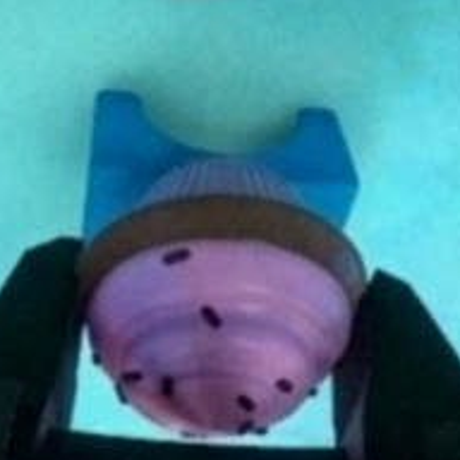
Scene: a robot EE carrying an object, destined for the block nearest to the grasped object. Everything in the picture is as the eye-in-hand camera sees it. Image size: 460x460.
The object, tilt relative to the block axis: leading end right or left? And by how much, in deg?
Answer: 4° right
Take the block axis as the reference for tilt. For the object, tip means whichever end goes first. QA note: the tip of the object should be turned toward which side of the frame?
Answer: Left
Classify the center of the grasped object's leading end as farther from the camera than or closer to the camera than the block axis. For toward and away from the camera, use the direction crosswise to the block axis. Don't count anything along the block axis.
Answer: Closer
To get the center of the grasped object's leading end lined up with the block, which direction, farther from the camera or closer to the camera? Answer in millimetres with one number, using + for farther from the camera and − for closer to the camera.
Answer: +15
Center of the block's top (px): (219, 228)
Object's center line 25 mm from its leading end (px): (219, 307)
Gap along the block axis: 10 mm
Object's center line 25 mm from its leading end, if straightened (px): (230, 307)
